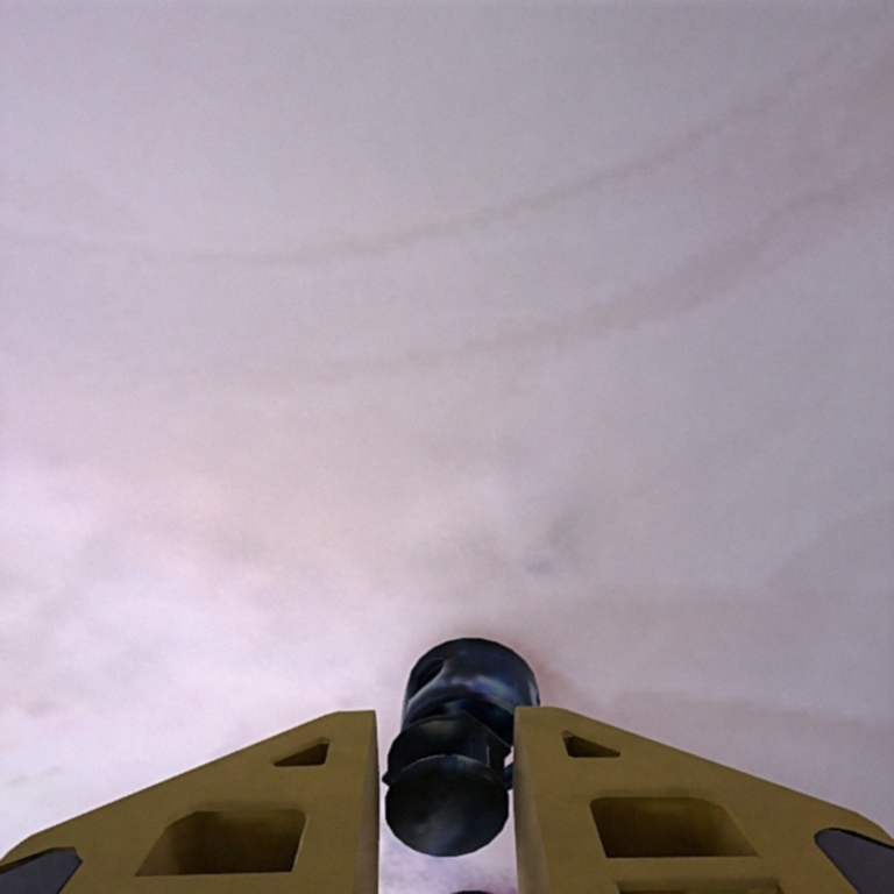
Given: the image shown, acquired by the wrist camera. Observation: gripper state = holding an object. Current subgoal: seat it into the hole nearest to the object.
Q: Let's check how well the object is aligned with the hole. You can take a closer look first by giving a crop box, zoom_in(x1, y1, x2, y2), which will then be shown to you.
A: zoom_in(290, 604, 580, 894)
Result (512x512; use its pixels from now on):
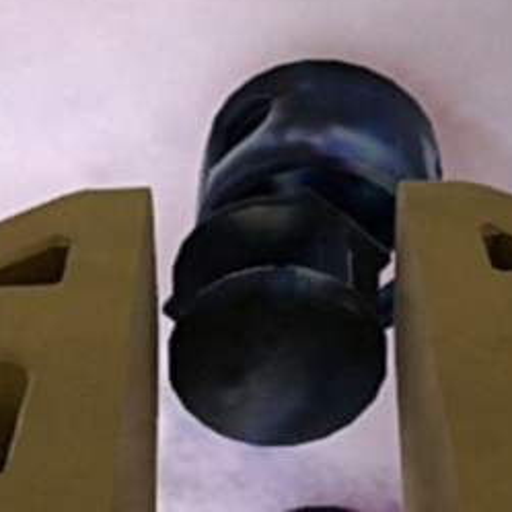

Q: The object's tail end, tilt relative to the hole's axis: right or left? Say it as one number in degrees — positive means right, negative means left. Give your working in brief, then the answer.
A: Leading end at [275, 275]
10 mm back along its center line: [278, 402]
If it were straight, that would be at [265, 403]
The difference has a component of 13.2 px right
At about 17.42 px/mm, that's 13.2 / 17.42 = 0.8 mm
Its tail end leans asin(0.8 / 10) = 5° that way, so its leading end points left
Answer: 5

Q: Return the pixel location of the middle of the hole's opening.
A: [317, 253]

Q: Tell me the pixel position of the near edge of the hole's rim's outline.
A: [323, 171]

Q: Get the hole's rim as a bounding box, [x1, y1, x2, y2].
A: [215, 171, 421, 331]

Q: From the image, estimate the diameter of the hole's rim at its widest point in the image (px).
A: 206 px

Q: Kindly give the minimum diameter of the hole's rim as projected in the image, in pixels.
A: 159 px

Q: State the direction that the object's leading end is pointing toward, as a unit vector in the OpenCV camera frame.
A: [-0.02, -0.39, 0.92]

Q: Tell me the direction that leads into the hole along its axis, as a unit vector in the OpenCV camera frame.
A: [0.06, -0.40, 0.91]

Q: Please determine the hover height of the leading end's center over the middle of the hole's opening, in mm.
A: 2.0 mm

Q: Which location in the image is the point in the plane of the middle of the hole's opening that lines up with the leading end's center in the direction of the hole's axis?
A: [277, 252]

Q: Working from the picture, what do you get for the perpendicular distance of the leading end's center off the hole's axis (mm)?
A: 2.6 mm
